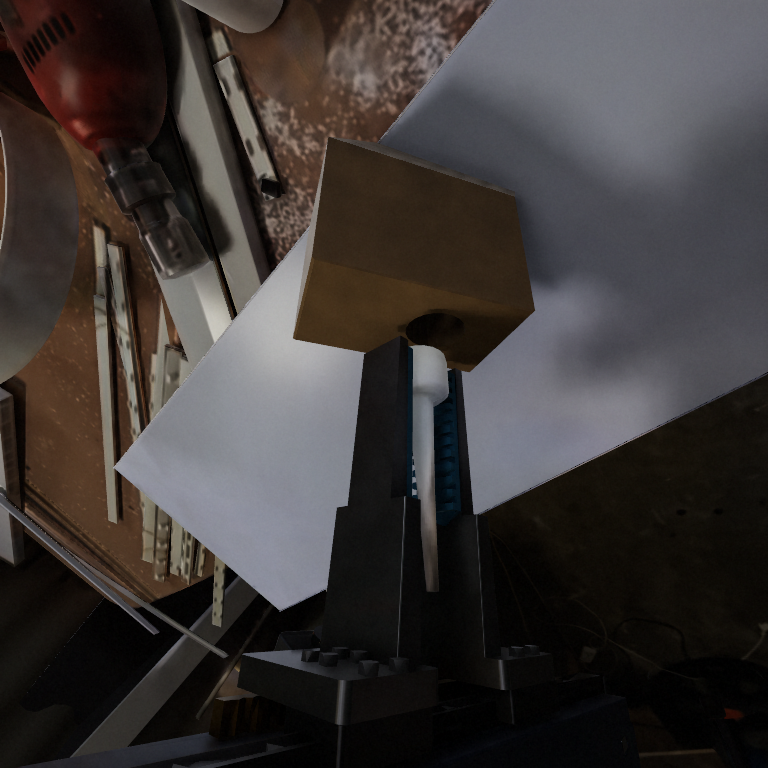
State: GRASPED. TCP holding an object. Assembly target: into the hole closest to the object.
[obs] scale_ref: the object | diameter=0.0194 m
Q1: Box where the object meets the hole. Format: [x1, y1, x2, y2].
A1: [230, 270, 590, 630]
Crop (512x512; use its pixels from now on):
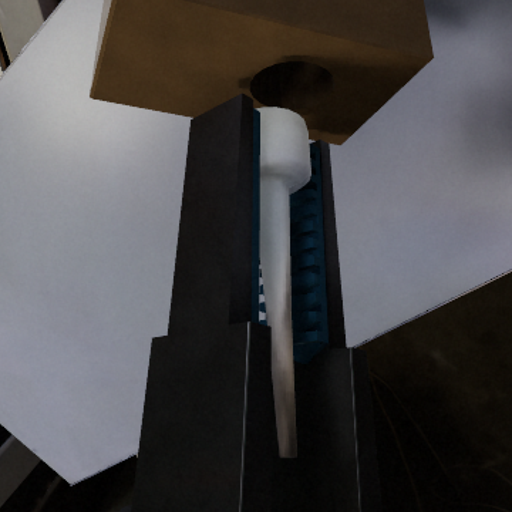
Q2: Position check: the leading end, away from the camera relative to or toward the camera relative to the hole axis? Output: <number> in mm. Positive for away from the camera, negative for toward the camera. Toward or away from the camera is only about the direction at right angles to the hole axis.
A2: 0
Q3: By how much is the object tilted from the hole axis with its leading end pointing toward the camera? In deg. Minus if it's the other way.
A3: -2
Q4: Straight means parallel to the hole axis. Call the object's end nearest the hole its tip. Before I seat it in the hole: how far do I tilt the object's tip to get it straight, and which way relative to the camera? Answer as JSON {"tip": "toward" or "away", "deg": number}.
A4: {"tip": "toward", "deg": 2}
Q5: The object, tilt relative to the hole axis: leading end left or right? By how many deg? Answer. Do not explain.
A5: 2° left
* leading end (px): [266, 129]
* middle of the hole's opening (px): [291, 87]
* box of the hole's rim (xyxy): [249, 61, 334, 109]
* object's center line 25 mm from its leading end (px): [272, 225]
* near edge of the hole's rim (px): [292, 61]
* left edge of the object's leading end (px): [226, 132]
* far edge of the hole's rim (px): [291, 109]
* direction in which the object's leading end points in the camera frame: [-0.02, -0.87, 0.50]
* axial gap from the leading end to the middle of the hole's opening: 12 mm
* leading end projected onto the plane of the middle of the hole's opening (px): [265, 88]
